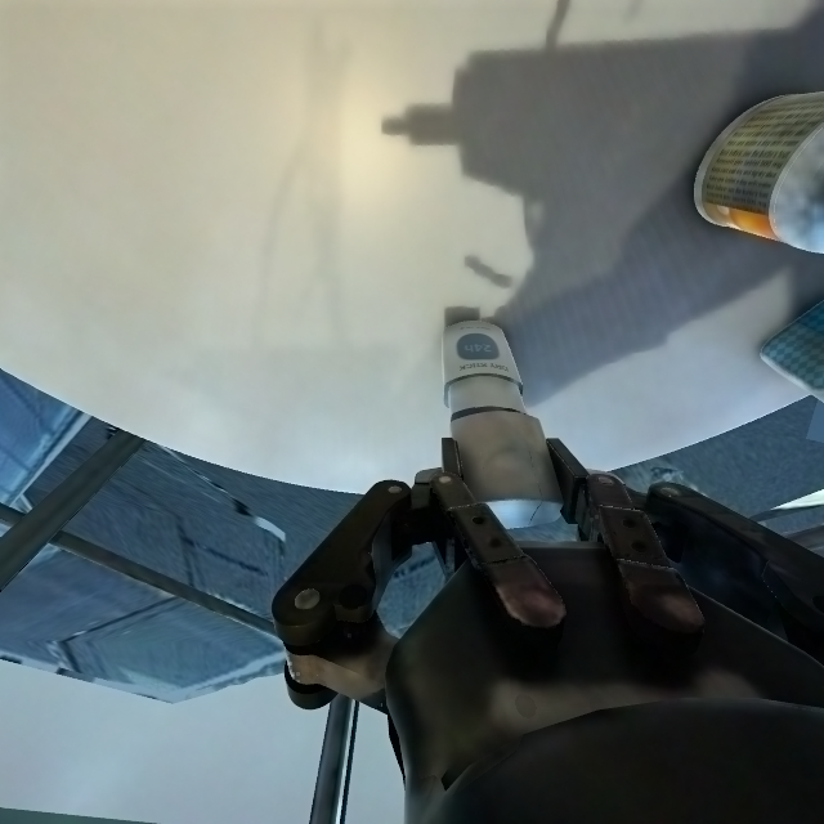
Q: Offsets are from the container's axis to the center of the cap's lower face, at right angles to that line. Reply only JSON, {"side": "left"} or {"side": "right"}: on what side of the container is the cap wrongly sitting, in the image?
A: {"side": "right"}

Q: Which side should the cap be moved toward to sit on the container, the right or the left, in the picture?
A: left

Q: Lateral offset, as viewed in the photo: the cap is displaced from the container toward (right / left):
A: Right

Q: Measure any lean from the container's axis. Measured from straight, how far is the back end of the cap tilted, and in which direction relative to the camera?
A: 11°, away from the camera

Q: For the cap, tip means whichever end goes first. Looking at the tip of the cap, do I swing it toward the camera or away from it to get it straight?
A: Away
